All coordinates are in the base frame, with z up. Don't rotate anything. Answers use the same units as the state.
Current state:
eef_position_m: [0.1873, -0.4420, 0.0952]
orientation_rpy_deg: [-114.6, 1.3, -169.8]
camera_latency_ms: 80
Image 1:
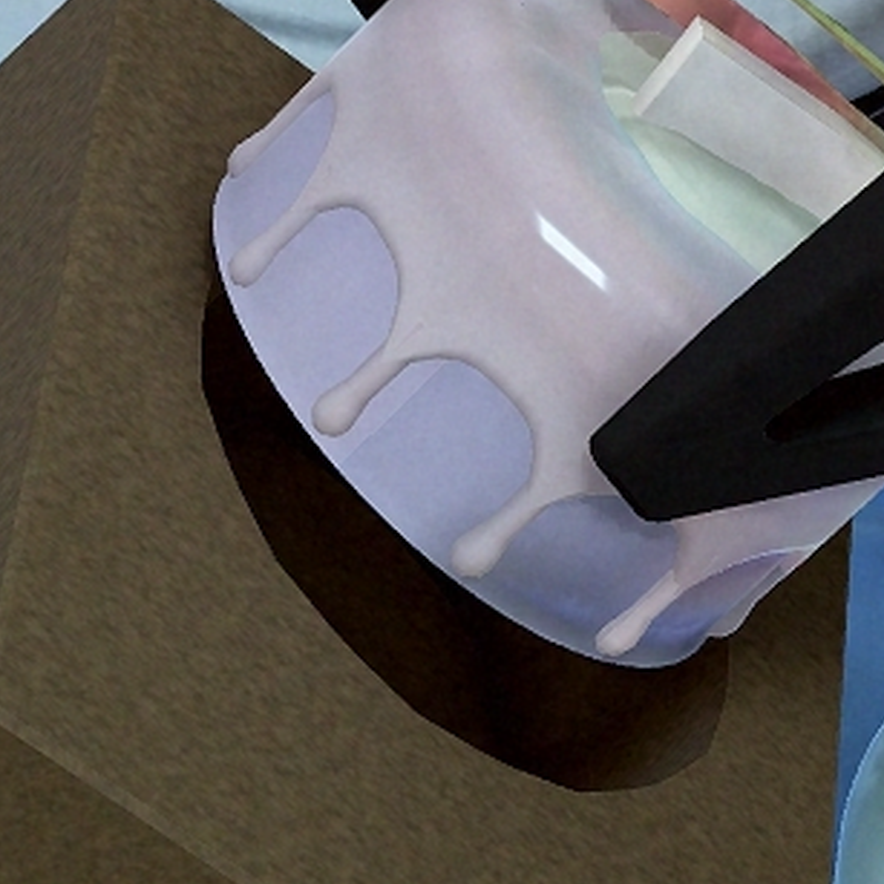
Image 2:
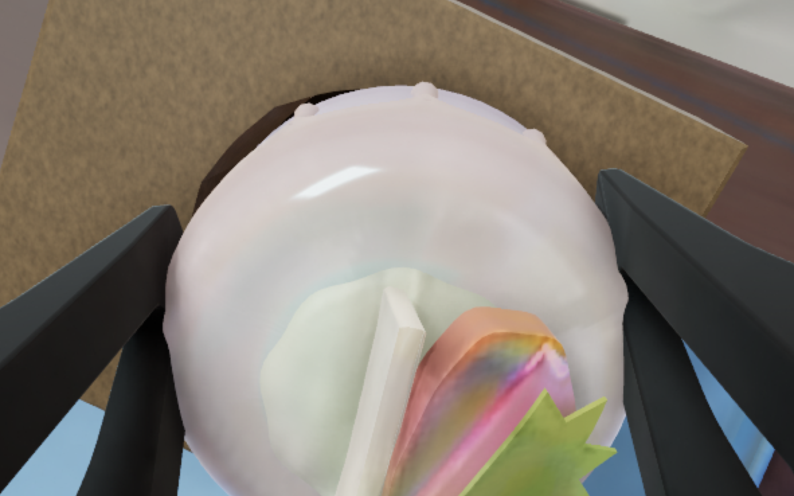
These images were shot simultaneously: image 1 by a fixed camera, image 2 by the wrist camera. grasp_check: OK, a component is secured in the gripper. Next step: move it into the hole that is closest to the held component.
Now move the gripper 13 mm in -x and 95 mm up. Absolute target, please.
[0.1743, -0.4420, 0.1902]
